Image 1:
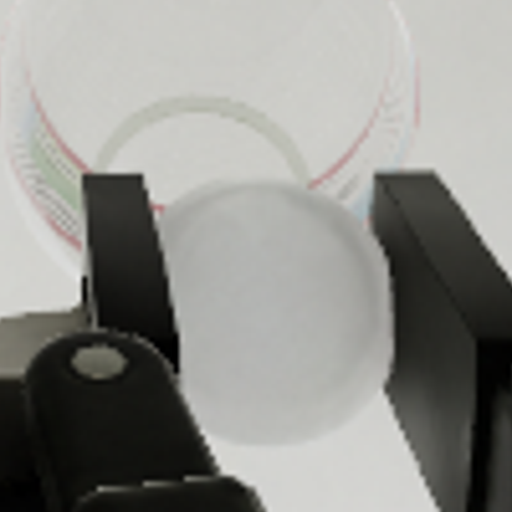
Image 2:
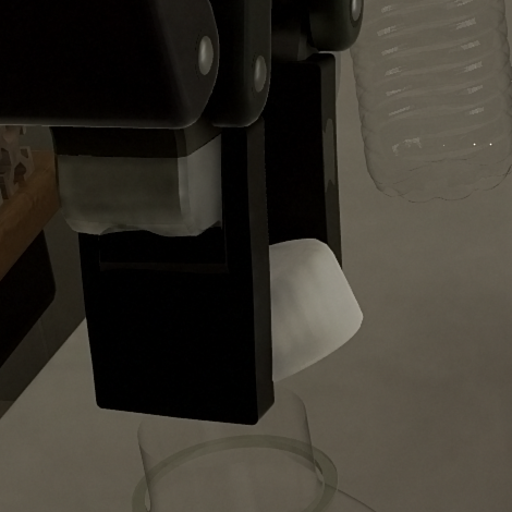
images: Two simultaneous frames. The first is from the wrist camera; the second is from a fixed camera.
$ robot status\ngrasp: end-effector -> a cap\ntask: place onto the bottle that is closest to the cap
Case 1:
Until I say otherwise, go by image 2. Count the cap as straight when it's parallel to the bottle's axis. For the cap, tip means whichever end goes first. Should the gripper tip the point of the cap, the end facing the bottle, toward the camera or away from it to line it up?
Away from it

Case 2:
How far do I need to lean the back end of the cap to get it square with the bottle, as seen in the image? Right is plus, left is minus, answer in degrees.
13.3°

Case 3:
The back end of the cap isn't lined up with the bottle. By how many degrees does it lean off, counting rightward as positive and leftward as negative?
-13.3°

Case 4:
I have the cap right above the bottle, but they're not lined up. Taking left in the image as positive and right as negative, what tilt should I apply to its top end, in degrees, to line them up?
-13.3°

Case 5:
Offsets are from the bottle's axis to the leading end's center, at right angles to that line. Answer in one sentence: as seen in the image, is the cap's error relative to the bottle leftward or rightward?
Its error is rightward.

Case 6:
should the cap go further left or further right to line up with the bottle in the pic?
further left

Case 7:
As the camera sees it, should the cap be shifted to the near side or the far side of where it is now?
the near side

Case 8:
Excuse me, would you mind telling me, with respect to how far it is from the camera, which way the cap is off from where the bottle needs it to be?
Too far from the camera
